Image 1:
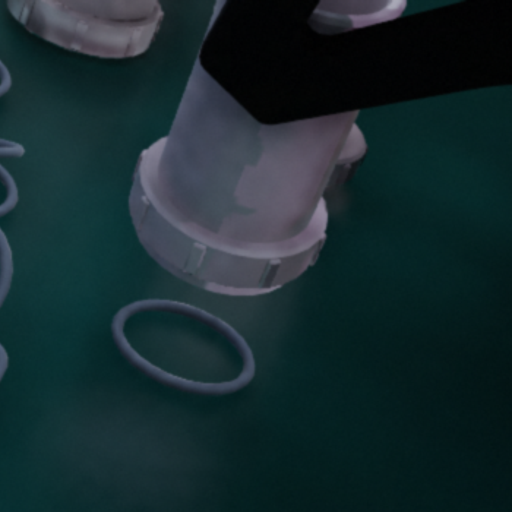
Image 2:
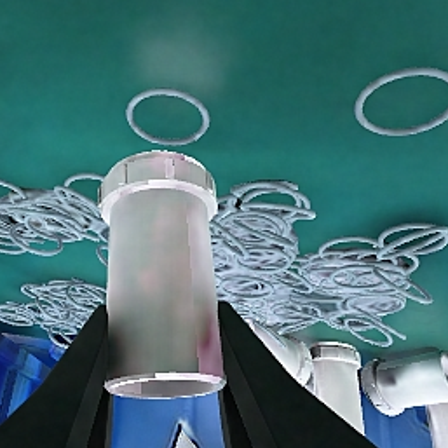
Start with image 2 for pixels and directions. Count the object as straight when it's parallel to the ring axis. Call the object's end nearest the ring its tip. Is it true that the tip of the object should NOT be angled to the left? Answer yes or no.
yes
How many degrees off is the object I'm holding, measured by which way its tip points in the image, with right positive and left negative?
-9.2°
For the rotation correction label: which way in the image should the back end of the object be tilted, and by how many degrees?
Left, 9.2°
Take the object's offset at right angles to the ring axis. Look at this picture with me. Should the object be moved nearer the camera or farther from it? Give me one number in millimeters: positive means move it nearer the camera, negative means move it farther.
+2 mm
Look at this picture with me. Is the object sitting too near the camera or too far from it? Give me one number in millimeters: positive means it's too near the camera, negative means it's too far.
-2 mm
